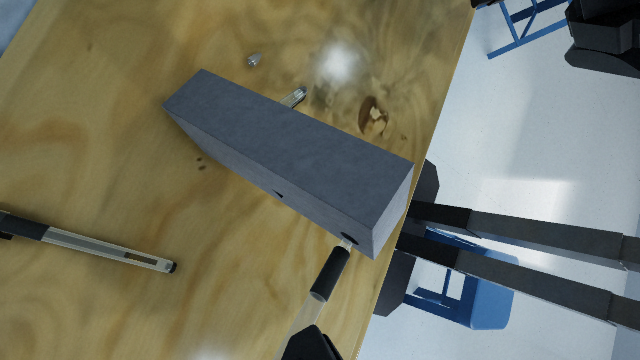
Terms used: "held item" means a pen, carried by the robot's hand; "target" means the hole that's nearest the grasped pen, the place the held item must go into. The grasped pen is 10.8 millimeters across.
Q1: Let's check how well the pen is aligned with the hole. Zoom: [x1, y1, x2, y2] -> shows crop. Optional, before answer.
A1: [280, 210, 380, 310]
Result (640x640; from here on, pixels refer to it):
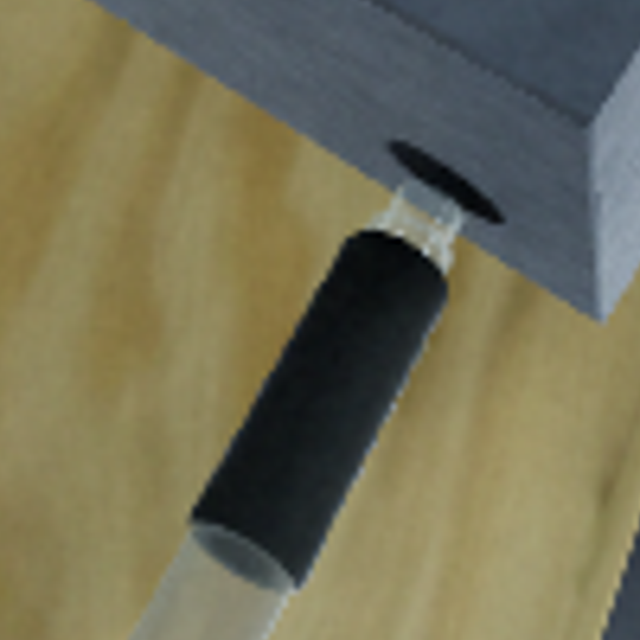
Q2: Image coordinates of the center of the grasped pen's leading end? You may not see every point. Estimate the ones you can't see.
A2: [430, 204]
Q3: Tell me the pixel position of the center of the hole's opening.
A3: [444, 181]
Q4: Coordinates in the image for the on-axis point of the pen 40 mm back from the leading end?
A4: [223, 590]
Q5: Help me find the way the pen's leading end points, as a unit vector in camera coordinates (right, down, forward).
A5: [0.48, -0.66, 0.59]
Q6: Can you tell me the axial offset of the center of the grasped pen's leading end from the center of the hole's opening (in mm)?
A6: 1.3 mm
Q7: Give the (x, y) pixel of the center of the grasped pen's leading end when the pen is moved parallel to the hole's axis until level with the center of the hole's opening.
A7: [438, 192]
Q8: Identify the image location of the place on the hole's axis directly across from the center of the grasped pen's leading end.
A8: [436, 193]
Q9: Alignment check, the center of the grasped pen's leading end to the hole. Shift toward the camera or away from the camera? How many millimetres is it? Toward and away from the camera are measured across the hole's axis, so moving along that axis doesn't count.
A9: Unclear from this view: probably between 14.0 mm toward and 2.0 mm toward. I'd look again from closer, or from another side.
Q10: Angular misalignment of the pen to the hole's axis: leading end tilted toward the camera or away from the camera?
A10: away
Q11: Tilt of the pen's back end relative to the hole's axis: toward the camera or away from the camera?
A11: toward
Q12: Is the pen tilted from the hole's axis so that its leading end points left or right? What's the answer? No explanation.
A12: left
